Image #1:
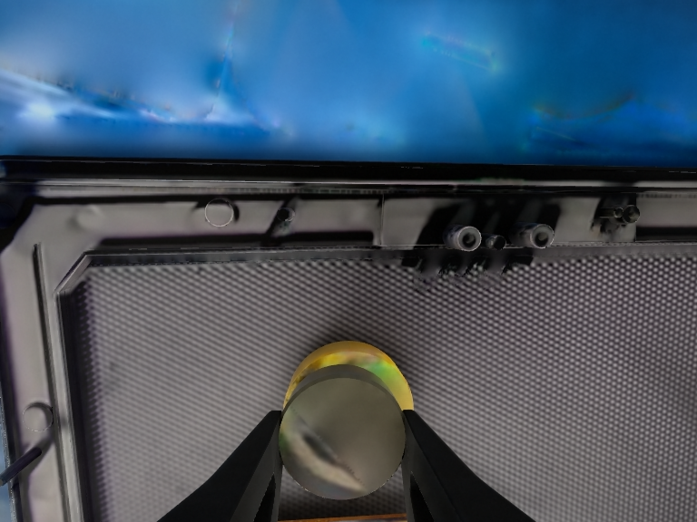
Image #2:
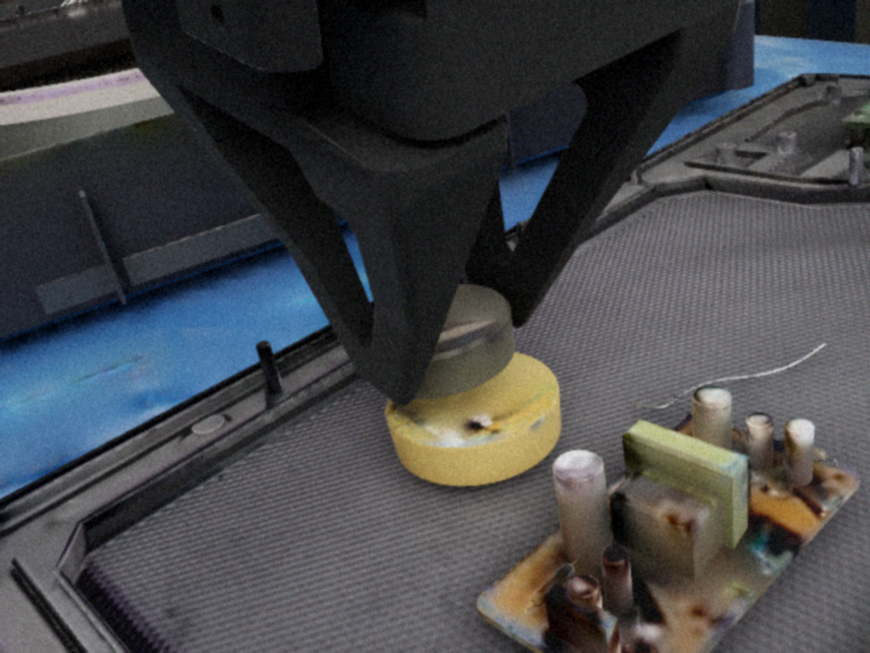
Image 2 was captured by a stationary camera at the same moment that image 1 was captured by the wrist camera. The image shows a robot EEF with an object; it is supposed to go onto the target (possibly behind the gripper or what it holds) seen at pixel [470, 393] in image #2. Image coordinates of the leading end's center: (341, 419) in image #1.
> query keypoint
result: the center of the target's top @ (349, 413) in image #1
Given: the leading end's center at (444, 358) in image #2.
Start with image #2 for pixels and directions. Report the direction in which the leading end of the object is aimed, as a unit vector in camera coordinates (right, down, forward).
[0.22, 0.86, 0.45]
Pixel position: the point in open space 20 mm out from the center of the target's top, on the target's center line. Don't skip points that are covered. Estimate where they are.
(456, 315)
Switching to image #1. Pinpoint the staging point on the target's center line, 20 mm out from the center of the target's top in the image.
(354, 454)
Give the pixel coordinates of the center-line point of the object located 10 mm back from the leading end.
(342, 439)
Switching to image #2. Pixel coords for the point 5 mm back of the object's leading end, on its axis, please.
(439, 339)
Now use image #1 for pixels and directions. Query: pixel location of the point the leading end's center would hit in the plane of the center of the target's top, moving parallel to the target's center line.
(340, 403)
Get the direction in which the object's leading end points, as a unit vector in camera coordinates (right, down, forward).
[-0.03, -0.08, 1.00]
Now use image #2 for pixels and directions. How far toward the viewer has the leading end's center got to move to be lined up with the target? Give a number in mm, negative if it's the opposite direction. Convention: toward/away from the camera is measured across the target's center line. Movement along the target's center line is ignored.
+1.1
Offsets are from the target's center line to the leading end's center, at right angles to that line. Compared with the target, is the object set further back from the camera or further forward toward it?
Further back
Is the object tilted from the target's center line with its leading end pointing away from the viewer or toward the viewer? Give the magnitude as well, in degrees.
1° toward
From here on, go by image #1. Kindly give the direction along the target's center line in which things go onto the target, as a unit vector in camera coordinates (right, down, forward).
[-0.06, -0.12, 0.99]
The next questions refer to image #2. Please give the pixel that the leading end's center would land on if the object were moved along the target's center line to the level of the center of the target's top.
(451, 394)
